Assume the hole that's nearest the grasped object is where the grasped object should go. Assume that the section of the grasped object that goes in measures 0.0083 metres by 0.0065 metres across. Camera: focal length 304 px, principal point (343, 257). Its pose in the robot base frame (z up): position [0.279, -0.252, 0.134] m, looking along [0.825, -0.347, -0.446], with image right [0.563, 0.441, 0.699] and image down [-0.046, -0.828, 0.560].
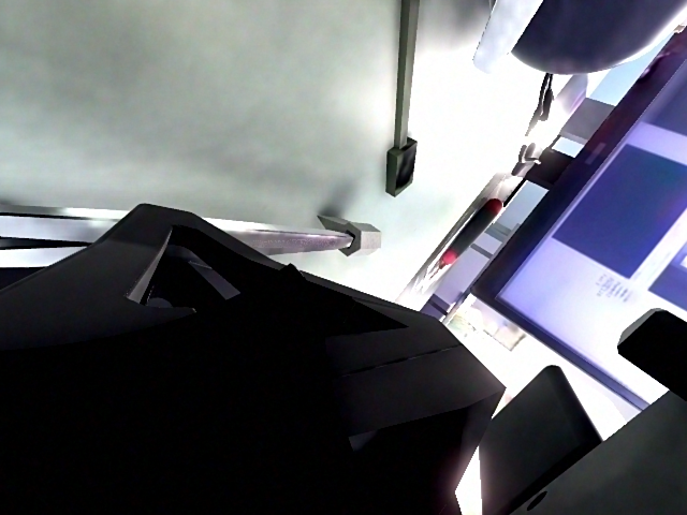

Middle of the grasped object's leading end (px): (348, 240)
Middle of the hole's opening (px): (347, 239)
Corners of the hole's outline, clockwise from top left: (346, 229), (356, 236), (348, 249), (339, 242)
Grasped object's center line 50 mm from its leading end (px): (282, 239)
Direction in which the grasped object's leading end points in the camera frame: [0.56, -0.04, 0.83]
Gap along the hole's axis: 4.9 mm
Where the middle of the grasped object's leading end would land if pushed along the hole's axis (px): (353, 240)

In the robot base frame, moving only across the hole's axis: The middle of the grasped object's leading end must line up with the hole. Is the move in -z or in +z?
-z

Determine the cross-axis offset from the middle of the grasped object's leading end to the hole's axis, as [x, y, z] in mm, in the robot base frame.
[0.0, -1.5, -3.3]

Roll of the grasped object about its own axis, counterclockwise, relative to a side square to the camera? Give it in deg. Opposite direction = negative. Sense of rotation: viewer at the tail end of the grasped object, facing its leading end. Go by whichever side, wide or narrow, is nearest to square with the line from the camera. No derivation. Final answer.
-29

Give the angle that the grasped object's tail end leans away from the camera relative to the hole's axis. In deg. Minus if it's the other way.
0

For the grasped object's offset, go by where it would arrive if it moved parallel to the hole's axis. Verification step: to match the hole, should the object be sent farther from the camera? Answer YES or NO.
YES

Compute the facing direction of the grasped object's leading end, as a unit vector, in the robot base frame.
[1.00, -0.01, 0.00]

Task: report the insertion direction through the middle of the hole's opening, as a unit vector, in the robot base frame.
[1.00, 0.00, 0.00]
